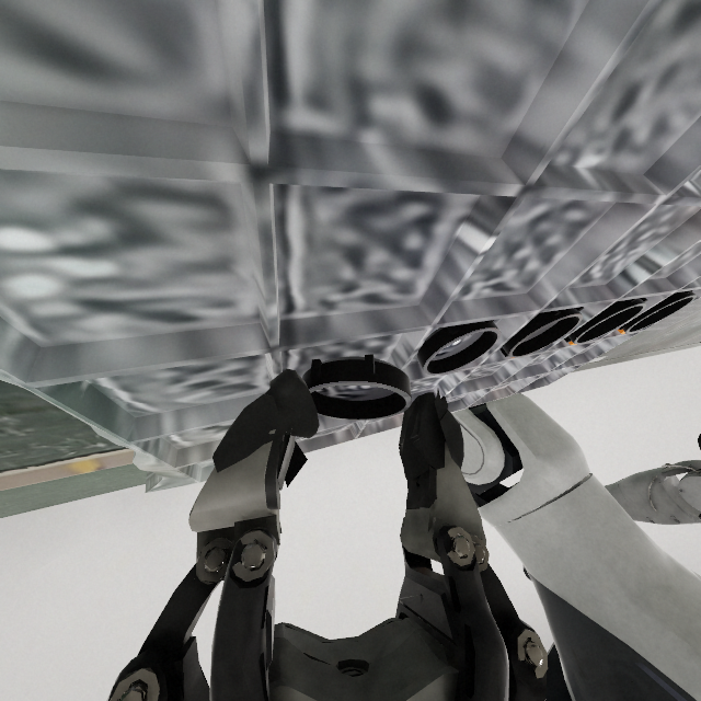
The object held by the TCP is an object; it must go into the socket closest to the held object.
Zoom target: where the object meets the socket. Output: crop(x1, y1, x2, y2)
crop(190, 200, 510, 520)
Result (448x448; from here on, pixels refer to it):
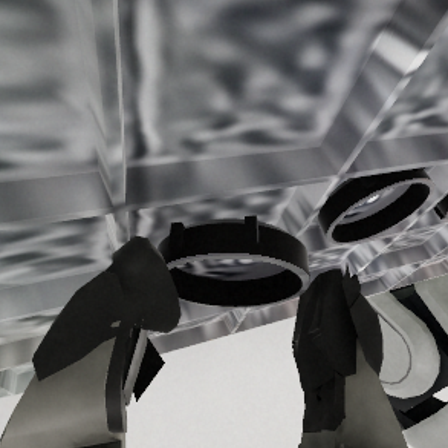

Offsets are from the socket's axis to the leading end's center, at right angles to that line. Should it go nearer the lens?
No

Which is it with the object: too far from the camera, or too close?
Too close to the camera, 10.7 mm.

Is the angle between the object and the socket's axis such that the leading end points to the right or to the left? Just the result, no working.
Right
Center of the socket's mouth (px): (222, 240)
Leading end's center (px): (231, 250)
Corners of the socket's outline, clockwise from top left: (125, 211), (333, 180), (280, 258), (130, 291)
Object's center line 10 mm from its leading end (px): (231, 280)
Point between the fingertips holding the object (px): (233, 264)
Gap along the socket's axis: 9.2 mm
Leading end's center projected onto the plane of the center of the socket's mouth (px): (223, 225)
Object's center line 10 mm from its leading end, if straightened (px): (241, 278)
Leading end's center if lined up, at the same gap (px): (230, 263)
